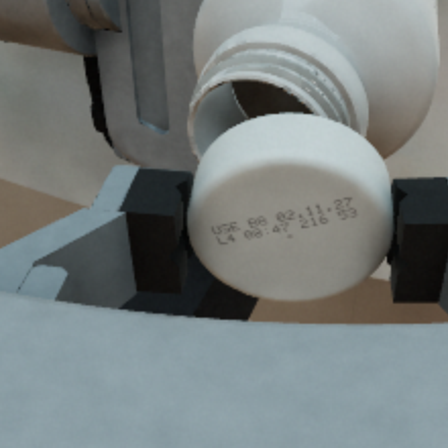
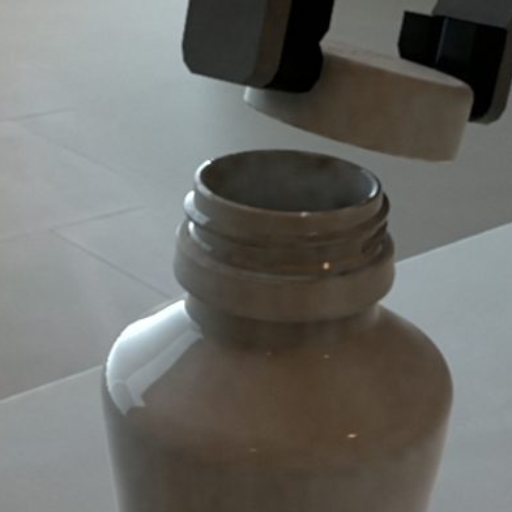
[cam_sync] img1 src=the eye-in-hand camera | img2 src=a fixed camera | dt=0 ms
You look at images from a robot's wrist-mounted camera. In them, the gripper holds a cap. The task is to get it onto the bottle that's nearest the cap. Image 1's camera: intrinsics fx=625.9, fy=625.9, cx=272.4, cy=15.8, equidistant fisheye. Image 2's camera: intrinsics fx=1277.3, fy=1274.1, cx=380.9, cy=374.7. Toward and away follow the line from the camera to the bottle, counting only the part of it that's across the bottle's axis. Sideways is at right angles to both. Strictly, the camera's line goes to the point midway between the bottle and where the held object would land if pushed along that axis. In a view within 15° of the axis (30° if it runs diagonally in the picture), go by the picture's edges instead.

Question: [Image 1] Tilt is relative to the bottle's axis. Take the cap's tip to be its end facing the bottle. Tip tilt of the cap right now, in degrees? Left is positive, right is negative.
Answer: +14.3°
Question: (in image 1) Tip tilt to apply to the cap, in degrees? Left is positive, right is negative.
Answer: -14.3°
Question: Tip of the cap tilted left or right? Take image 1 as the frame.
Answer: Left
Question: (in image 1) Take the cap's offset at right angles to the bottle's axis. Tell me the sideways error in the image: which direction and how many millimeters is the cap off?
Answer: Right, 11.1 mm
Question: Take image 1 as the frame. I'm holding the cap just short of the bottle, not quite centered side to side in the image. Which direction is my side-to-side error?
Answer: Rightward.
